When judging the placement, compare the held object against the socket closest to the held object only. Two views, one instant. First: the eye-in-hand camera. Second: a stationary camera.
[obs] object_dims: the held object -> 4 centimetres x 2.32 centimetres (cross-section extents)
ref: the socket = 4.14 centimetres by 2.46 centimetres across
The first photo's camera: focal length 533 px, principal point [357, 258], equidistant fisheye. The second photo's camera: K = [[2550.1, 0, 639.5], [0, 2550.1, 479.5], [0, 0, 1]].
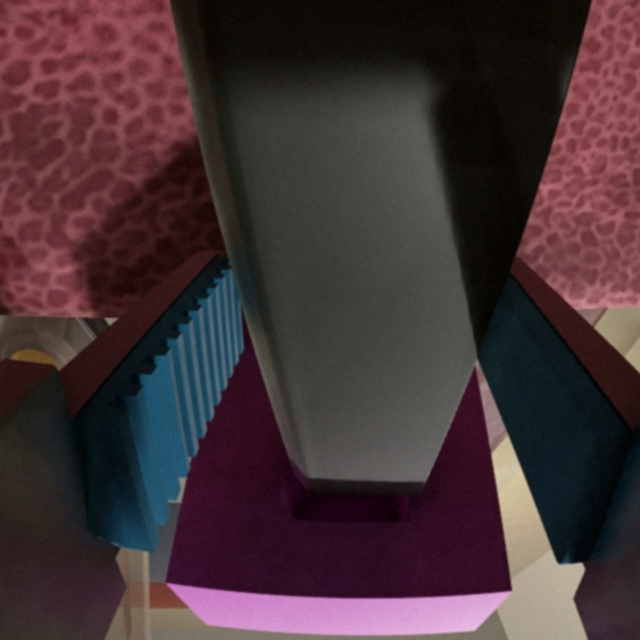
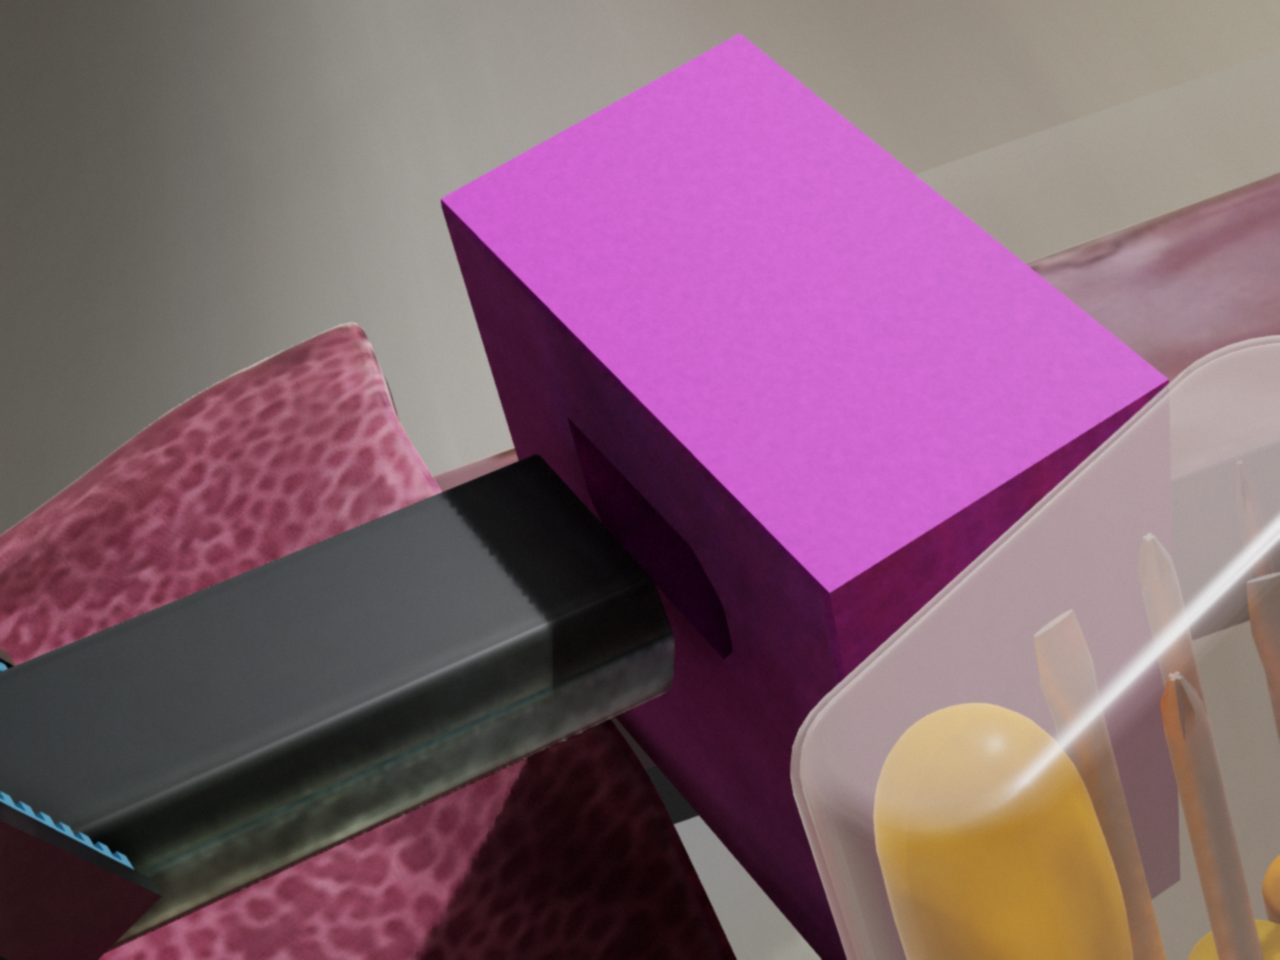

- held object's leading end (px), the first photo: [356, 461]
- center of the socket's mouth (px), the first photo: [344, 488]
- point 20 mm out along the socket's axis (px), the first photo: [344, 457]
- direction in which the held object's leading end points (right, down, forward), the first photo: [-0.01, 0.64, 0.76]
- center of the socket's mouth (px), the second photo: [652, 544]
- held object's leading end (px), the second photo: [605, 580]
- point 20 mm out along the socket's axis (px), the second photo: [542, 611]
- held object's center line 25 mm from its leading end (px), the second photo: [464, 642]
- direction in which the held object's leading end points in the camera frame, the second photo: [0.84, -0.35, 0.41]
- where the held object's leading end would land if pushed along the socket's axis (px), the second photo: [646, 555]
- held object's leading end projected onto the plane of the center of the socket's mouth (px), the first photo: [355, 472]
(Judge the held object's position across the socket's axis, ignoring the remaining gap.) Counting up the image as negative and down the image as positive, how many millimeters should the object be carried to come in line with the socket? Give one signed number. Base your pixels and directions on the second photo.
-1 mm
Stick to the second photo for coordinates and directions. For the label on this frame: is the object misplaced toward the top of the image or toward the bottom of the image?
Bottom
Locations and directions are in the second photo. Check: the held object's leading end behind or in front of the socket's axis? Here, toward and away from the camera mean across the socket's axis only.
behind
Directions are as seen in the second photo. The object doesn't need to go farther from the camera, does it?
No, it doesn't.
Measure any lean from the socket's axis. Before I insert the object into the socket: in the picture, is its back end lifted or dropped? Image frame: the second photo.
Lifted
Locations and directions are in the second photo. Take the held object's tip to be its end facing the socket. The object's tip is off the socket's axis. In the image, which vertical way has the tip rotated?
Down
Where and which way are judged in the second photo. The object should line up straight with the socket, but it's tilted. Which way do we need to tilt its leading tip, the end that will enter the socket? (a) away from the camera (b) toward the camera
b
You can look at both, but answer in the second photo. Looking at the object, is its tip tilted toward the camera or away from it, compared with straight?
away
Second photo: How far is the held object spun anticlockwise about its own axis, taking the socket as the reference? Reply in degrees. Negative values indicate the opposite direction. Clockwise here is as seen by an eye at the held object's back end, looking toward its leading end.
-1
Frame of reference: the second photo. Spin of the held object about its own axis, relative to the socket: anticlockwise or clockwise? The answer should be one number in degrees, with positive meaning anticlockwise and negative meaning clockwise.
-1
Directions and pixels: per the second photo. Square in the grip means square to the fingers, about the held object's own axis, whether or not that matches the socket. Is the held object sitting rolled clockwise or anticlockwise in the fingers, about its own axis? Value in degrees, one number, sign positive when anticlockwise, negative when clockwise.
0
